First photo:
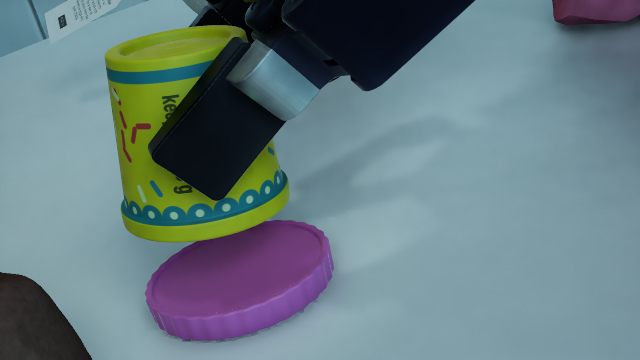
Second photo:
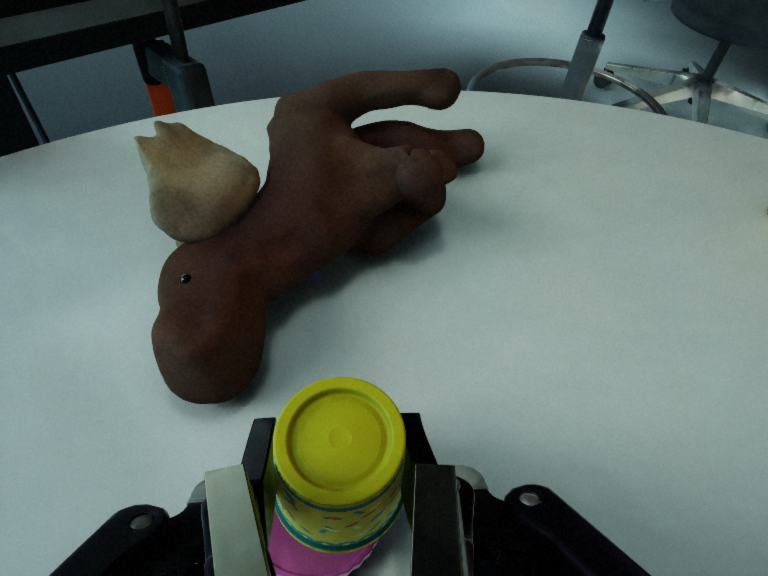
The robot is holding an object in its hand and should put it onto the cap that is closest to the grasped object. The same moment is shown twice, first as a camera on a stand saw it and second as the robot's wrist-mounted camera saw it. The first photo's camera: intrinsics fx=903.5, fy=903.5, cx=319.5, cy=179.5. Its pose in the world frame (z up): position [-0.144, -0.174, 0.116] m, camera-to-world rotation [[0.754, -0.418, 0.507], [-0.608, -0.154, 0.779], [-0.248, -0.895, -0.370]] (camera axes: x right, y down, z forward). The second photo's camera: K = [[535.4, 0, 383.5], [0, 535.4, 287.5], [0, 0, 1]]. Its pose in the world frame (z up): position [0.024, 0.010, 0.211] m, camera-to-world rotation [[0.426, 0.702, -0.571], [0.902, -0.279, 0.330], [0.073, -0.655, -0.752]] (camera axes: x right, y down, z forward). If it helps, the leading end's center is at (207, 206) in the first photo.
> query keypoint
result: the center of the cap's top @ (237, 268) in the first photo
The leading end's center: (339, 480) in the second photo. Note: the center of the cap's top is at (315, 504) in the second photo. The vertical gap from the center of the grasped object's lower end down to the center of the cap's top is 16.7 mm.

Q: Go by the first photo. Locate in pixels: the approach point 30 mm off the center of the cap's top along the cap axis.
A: (205, 170)
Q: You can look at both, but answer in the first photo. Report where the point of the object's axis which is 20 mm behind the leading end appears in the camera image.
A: (194, 139)
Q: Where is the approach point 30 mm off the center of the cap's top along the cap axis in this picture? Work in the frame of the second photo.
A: (313, 472)
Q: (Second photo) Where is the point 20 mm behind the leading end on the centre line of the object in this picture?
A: (340, 464)
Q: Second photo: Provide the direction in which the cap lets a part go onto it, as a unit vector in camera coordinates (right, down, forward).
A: [-0.07, 0.66, 0.75]
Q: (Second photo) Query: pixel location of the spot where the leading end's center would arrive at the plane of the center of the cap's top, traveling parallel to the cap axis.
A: (339, 498)
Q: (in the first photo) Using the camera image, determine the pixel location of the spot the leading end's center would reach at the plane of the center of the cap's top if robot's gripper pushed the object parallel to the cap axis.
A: (224, 258)
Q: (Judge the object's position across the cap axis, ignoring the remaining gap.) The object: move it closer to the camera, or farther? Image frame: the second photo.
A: Closer
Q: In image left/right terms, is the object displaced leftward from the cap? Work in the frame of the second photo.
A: No
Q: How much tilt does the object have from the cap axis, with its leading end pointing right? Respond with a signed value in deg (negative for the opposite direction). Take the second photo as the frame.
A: +0.7
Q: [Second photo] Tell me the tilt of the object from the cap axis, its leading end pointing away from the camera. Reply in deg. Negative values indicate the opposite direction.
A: +6.6
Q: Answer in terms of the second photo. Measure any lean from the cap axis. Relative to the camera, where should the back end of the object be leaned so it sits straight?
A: Away from the camera
